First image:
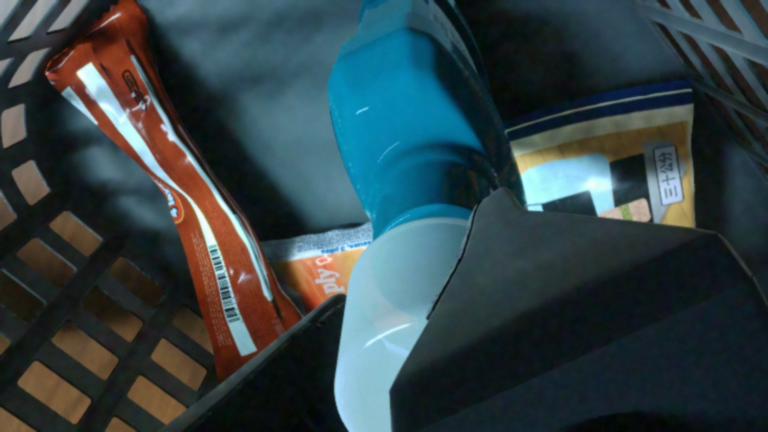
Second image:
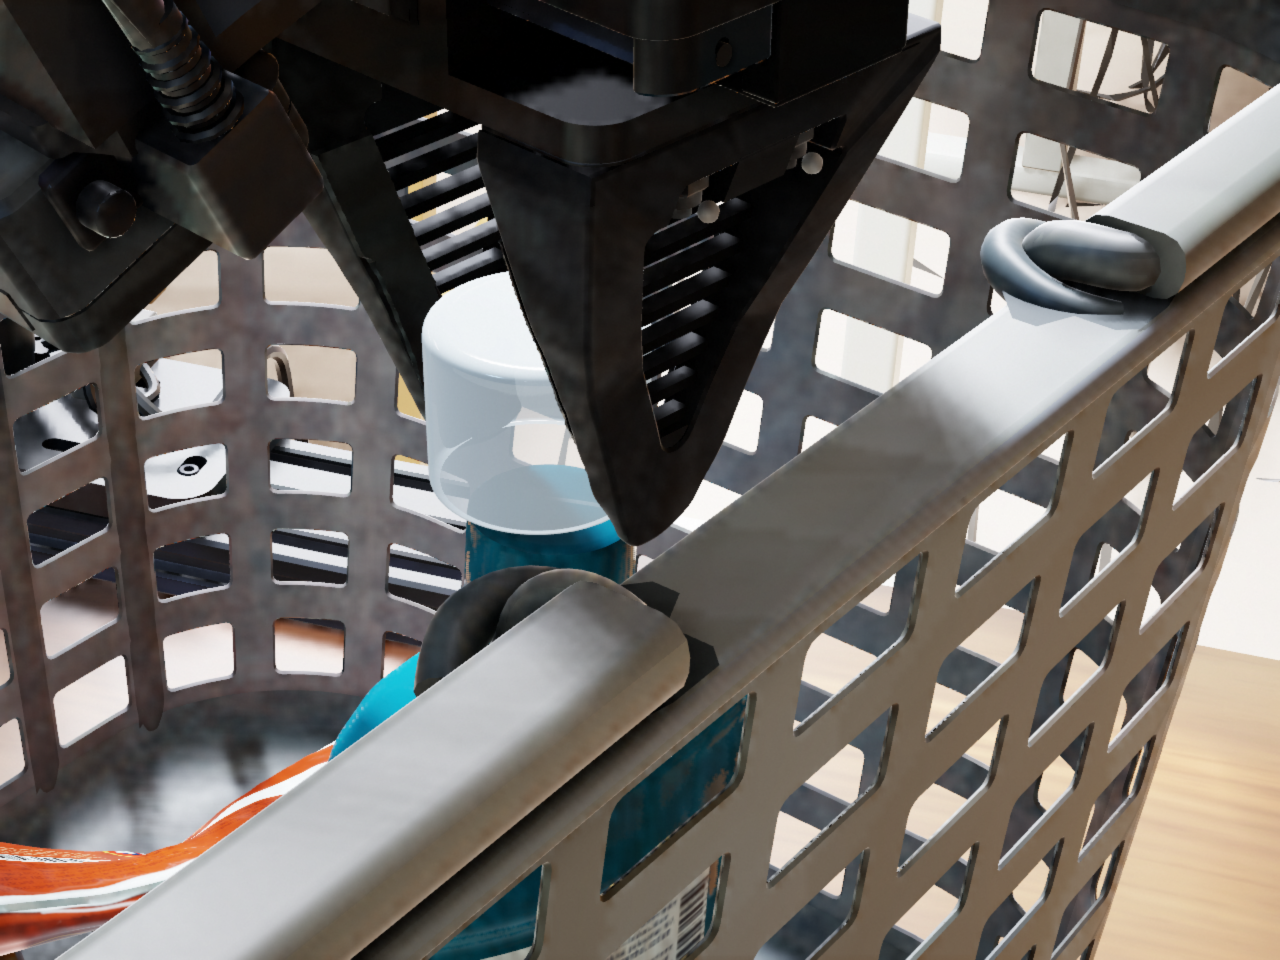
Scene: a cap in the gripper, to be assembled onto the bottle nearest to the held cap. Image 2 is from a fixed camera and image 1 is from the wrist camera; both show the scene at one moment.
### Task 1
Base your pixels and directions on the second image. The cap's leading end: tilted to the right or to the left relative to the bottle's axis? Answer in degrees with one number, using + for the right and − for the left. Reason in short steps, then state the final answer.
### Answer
Leading end at (538, 475)
20 mm back along its center line: (537, 360)
If it were straight, that would be at (543, 358)
The difference has a component of 5.5 px to the left
At about 6.84 px/mm, that's 5.5 / 6.84 = 0.8 mm
Its tail end leans asin(0.8 / 20) = 2° that way, so its leading end points to the right
=> 2

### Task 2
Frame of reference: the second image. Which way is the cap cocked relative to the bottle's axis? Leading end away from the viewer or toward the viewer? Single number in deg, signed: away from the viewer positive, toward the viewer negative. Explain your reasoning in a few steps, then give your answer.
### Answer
If it were straight, the cap would be seen about 59° from end-on
It's seen about 57° from end-on
Its tail end leans 59 - 57 = 2° toward the viewer, so its leading end points away from the viewer
=> 2
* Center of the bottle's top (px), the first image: (438, 268)
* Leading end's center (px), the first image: (438, 293)
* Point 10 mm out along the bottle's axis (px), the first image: (440, 298)
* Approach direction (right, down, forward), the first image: [0.05, -0.46, 0.89]
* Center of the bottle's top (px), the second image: (552, 503)
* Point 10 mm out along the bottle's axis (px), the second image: (555, 446)
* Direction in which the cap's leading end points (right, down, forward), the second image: [-0.01, 0.84, 0.54]
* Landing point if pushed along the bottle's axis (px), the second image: (537, 503)
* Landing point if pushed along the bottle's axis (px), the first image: (438, 278)

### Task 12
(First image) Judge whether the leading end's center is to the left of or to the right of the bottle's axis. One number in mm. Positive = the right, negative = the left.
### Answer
-0.2

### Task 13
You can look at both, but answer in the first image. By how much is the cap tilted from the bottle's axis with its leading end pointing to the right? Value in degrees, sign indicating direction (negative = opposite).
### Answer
-1

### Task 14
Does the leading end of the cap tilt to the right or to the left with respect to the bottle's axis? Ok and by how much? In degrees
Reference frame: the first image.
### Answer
Left, 1°

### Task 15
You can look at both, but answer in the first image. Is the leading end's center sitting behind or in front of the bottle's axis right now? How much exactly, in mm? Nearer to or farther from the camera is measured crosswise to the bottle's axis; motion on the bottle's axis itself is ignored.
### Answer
Behind, 2.3 mm
